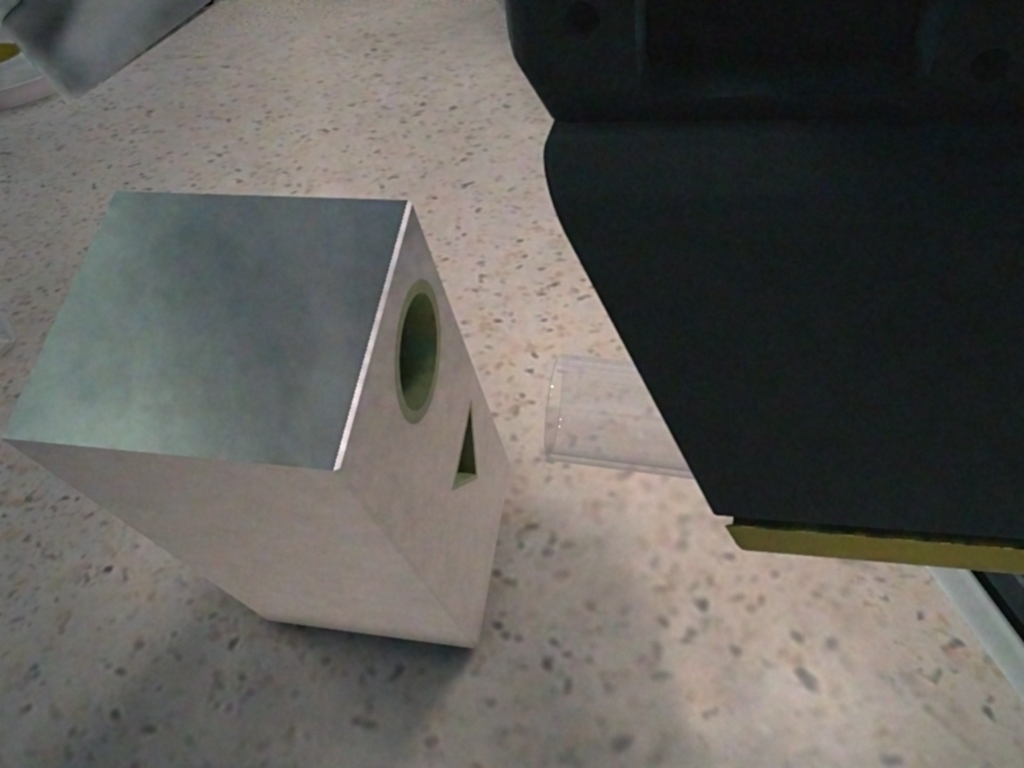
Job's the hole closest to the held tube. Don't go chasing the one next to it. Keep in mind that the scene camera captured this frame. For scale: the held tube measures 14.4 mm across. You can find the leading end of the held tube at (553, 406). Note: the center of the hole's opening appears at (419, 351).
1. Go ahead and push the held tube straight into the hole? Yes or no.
No. Swing the held tube's back end 2 degrees up in the image and 2 degrees closer to the camera, pivoting on its leading end. Shift the held tube 6.3 mm up in the image and 7.0 mm farther from the camera. Then guide it straight in.
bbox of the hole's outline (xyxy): [399, 292, 437, 411]
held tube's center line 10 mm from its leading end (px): (628, 415)
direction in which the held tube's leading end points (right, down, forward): [-0.98, -0.11, 0.18]
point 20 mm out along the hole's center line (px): (553, 361)
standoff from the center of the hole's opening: 21.6 mm
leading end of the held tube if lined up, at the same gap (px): (564, 361)
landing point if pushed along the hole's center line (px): (400, 394)
